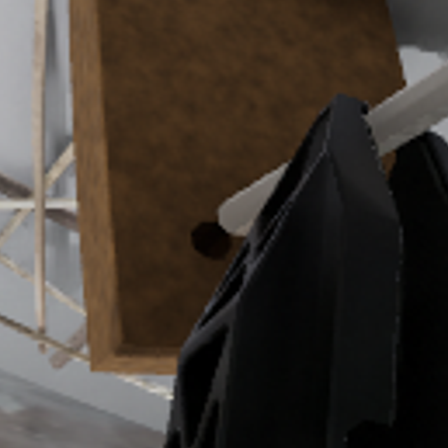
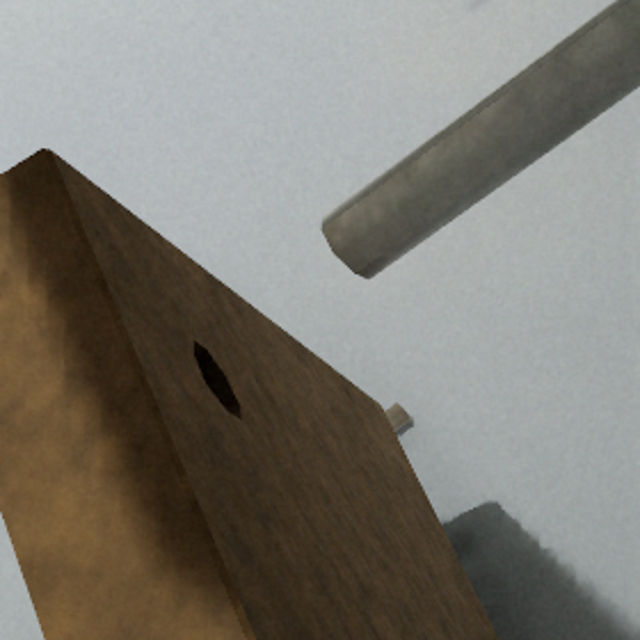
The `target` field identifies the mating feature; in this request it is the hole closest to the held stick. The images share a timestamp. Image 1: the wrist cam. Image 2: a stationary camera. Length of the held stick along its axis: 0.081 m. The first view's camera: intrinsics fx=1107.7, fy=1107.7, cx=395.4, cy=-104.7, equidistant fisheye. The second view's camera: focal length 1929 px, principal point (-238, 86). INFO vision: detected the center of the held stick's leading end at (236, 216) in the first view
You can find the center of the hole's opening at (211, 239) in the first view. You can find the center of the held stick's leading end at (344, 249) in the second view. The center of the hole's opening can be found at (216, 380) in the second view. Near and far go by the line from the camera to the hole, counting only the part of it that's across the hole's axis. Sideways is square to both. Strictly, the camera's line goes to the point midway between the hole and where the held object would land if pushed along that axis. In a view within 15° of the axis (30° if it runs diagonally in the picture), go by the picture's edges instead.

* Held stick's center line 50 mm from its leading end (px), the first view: (391, 125)
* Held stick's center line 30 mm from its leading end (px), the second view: (612, 51)
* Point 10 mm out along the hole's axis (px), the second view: (305, 330)
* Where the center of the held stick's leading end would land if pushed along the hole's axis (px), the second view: (187, 338)
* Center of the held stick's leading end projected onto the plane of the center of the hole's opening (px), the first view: (196, 255)
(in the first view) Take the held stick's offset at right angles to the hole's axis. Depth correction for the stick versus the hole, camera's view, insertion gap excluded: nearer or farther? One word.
farther
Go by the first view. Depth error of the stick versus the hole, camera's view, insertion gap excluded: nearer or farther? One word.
nearer
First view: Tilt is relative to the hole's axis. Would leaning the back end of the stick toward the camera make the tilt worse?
Yes
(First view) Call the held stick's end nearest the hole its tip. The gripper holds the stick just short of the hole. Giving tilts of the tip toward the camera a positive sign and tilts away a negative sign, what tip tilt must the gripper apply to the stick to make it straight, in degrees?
+8.3°
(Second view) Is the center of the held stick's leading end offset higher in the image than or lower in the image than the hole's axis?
Higher
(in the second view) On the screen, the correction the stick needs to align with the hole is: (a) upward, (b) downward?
(b) downward
